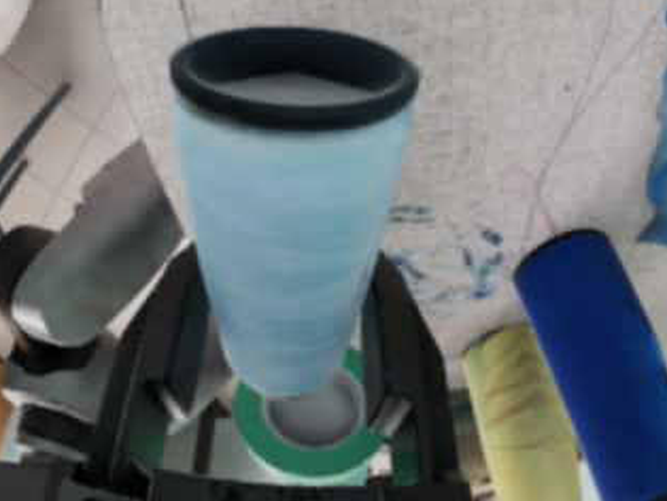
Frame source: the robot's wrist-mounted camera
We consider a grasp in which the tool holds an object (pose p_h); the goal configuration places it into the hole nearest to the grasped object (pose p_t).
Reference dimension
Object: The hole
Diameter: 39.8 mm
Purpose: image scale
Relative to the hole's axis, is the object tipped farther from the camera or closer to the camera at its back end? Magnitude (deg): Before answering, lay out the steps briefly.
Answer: If it were straight, the object would be seen about 24° from end-on
It's seen about 33° from end-on
Its back end leans 33 - 24 = 9° farther from the camera, so its leading end points closer to the camera
Answer: 9° farther

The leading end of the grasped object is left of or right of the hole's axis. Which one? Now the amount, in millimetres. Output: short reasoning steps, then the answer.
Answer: Leading end at x=284, y=366, hole at x=314, y=403
Gap along the axis ≈ 42.3 mm
Pushed straight in, it lands at x=287, y=406
Its miss has a component of 26.7 px left
Scale that way ≈ 2.45 px/mm
Offset = 26.7 / 2.45 = 10.9 mm
Answer: 10.9 mm left

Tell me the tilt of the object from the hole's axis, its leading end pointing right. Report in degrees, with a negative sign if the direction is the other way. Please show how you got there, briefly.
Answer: Leading end at x=284, y=366
50 mm back along its center line: x=286, y=266
If it were straight, that would be at x=279, y=288
The difference has a component of 6.4 px right
At about 3.87 px/mm, that's 6.4 / 3.87 = 1.7 mm
Its back end leans asin(1.7 / 50) = 2° that way, so its leading end points left
Answer: -2

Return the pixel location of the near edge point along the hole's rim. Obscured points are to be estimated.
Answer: x=315, y=447

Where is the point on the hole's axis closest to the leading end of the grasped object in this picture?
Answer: x=316, y=363

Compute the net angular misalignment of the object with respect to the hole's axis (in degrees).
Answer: 9
